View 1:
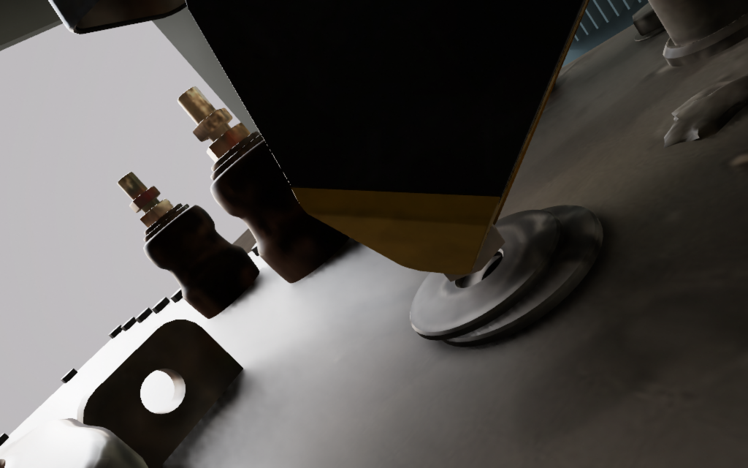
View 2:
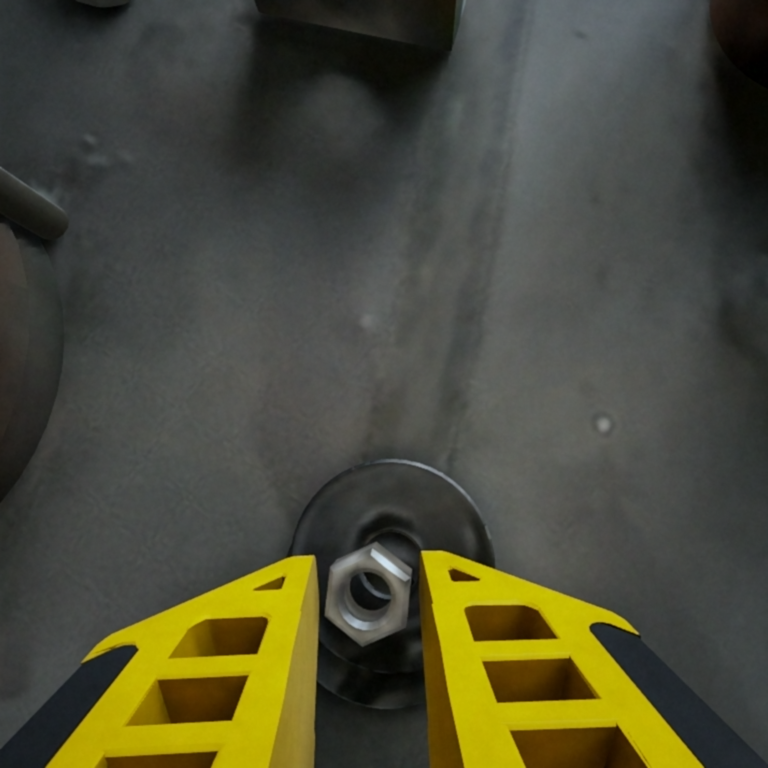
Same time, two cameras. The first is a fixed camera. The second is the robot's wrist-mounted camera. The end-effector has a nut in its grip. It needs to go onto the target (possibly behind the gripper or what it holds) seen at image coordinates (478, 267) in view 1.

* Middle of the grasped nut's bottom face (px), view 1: (474, 254)
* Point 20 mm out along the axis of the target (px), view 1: (428, 206)
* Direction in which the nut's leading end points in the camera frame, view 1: [0.64, 0.72, 0.26]
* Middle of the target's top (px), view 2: (390, 564)
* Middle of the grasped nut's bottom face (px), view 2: (371, 586)
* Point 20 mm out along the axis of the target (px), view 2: (384, 591)
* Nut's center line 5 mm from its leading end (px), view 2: (368, 594)
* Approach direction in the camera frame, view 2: [0.07, 0.13, 0.99]
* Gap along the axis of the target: 5 mm
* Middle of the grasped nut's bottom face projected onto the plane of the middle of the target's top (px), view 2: (374, 580)
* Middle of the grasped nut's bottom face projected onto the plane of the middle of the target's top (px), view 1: (487, 271)

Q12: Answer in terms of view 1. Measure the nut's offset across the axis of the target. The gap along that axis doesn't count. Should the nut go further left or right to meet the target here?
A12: left

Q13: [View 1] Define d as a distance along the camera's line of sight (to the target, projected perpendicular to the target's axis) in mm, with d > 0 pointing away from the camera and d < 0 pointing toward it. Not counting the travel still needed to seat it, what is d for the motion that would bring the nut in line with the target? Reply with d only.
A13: 5

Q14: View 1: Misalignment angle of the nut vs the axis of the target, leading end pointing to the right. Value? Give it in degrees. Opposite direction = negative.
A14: 1
